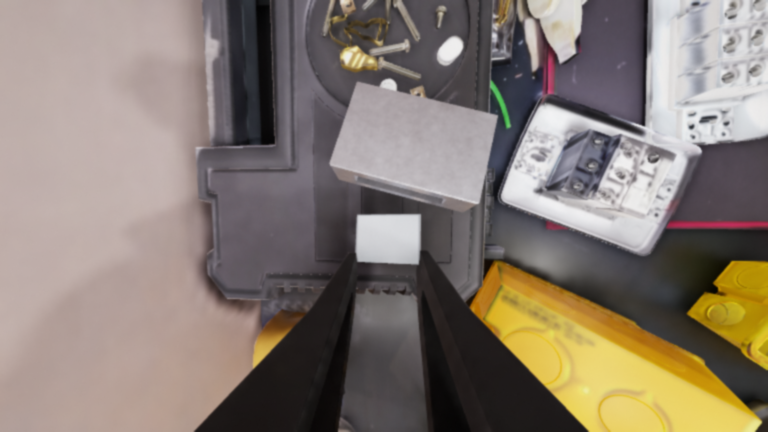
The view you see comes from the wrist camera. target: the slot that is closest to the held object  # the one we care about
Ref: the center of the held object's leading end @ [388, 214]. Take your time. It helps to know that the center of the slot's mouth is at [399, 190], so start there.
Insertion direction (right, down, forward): [0.27, -0.95, 0.16]
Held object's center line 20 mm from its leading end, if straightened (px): [375, 260]
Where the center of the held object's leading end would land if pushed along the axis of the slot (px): [391, 202]
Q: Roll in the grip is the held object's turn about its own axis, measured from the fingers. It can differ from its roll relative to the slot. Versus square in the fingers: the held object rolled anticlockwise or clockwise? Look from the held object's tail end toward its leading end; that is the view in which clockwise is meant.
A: Anticlockwise
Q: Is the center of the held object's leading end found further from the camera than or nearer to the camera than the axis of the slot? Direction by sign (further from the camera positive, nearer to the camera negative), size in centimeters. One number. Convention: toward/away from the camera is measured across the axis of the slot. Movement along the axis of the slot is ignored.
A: 2.1
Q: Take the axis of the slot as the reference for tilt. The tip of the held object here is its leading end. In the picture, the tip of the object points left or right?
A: left
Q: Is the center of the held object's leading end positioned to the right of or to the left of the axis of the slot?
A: Left
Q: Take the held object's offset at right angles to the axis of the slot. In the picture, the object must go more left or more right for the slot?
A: More right
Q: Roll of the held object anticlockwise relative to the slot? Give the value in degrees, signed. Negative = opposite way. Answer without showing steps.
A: 12.8
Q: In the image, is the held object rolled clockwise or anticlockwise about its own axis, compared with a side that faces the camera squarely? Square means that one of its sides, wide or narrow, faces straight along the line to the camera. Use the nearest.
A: Anticlockwise
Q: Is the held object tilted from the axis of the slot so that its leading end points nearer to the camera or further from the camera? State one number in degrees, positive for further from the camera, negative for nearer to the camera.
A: -1.3
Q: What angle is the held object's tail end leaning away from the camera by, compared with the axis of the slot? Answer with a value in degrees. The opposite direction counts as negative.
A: 1.3
